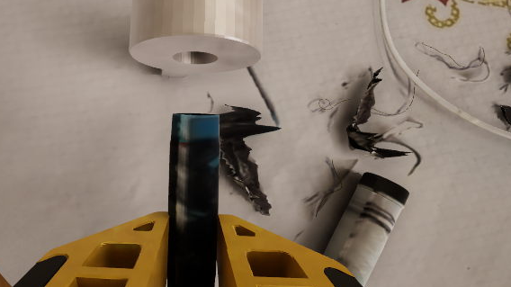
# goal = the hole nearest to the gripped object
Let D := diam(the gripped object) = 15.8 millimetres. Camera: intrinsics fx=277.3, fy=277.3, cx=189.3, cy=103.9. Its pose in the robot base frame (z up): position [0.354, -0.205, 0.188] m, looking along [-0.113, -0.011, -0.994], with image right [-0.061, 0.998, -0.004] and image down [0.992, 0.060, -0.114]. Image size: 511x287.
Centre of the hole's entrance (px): (195, 58)
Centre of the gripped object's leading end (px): (195, 114)
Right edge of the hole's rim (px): (218, 59)
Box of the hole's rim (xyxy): [172, 51, 218, 64]
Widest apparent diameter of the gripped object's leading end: 47 px
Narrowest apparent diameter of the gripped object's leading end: 2 px
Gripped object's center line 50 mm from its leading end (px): (191, 271)
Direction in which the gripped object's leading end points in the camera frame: [0.03, -1.00, -0.01]
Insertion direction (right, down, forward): [0.04, -0.99, 0.11]
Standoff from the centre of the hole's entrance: 0.022 m
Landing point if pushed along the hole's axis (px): (198, 45)
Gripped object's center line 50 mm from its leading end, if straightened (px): (189, 283)

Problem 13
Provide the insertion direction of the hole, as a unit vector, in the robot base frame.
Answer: [-1.00, -0.02, 0.00]

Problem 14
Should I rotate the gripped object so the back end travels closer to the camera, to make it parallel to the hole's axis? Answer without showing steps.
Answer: Yes

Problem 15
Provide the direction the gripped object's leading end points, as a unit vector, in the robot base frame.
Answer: [-0.99, -0.03, 0.12]

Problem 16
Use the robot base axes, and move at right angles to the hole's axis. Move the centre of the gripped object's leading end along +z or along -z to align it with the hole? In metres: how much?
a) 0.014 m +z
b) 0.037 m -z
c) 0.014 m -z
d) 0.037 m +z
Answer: c

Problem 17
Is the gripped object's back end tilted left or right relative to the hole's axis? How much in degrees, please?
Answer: 0°

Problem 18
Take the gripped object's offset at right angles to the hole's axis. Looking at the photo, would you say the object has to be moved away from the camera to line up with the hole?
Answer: Yes

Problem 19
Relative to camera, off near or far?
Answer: Near
